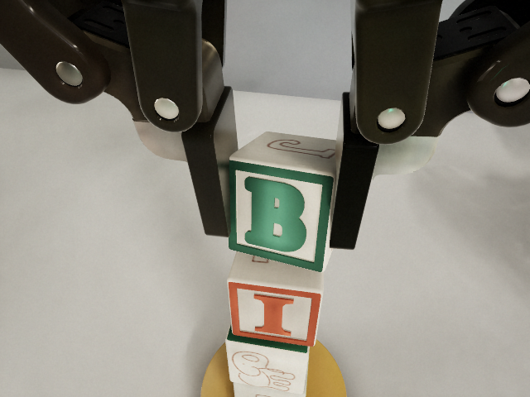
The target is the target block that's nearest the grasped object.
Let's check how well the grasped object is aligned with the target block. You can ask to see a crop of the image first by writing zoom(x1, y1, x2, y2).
zoom(200, 110, 410, 320)
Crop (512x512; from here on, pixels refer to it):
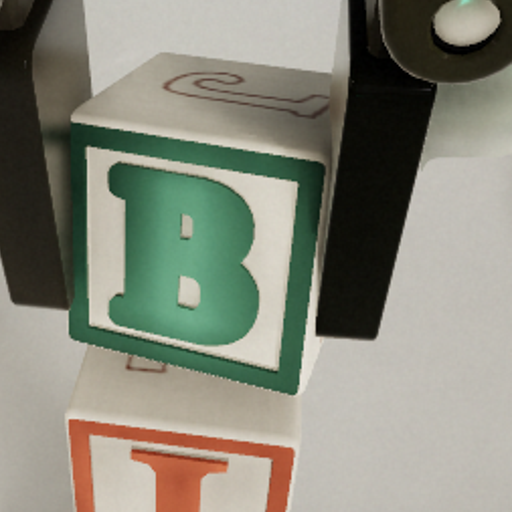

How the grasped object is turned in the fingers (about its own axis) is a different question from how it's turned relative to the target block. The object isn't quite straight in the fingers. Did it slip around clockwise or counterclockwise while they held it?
It slipped around clockwise, 13 degrees.

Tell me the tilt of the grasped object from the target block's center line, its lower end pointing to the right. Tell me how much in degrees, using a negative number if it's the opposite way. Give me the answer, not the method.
-1

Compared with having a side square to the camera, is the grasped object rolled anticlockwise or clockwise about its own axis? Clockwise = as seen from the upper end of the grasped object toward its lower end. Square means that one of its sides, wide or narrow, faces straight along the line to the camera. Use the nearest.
clockwise

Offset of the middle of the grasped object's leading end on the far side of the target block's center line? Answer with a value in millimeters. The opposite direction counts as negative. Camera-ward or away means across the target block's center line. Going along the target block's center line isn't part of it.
0.3

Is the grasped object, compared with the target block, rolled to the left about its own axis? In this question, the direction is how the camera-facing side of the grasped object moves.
yes

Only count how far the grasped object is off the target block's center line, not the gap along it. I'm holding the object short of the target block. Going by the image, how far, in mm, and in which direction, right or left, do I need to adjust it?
2.6 mm, left

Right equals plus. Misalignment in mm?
2.6 mm

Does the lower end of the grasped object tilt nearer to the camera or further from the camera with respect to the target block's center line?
nearer

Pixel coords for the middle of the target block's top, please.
(194, 345)

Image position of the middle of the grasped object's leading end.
(216, 308)

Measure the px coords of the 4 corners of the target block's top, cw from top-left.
(111, 265), (307, 285), (301, 447), (61, 415)

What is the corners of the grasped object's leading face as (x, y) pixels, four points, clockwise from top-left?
(153, 239), (348, 279), (302, 403), (64, 343)

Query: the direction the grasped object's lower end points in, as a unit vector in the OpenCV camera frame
[-0.02, 0.90, 0.44]

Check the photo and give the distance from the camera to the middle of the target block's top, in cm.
11.9 cm

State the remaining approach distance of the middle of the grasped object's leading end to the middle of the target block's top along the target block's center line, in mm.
6.8 mm

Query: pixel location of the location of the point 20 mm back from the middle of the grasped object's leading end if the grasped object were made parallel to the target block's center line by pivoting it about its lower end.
(223, 186)

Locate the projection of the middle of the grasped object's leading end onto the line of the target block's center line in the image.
(196, 309)

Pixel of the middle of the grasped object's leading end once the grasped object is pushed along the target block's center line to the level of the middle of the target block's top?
(214, 344)

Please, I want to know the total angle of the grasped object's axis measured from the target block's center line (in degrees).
10 deg
